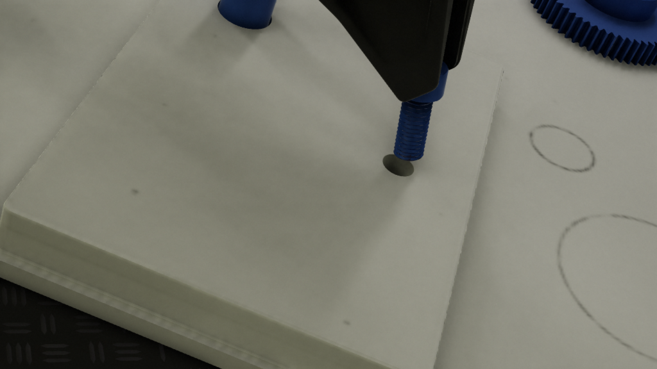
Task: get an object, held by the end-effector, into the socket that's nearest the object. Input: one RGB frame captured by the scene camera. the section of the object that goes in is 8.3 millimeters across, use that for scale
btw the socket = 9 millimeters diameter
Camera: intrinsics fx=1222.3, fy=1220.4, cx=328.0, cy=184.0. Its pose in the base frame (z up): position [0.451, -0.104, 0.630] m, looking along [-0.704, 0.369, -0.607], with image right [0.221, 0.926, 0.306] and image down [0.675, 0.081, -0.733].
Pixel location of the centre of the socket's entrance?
(398, 164)
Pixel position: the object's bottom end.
(408, 153)
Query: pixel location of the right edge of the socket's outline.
(413, 171)
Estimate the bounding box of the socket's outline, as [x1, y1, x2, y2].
[383, 154, 413, 175]
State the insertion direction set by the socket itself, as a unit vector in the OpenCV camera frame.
[-0.31, 0.73, 0.61]
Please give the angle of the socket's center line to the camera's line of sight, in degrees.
54.8
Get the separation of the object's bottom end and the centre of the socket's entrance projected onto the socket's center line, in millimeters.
4
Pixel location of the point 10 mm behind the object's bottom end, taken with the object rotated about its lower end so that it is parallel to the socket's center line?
(421, 125)
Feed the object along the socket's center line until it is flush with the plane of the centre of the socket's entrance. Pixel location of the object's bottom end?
(403, 164)
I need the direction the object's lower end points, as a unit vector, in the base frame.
[0.13, 0.17, -0.98]
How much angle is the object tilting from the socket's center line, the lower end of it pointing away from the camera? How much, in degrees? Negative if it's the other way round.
-1.6
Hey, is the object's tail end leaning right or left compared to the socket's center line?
left
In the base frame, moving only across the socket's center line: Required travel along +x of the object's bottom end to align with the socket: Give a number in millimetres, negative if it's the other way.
1
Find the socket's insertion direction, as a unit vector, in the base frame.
[0.00, 0.00, -1.00]
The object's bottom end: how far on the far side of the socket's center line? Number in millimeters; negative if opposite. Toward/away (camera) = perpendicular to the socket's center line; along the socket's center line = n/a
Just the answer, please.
1
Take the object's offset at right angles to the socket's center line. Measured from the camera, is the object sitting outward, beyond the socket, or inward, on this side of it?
Outward
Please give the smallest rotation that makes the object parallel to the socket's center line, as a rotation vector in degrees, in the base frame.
[-10, 8, 0]
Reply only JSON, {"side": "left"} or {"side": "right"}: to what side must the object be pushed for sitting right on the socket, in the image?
{"side": "left"}
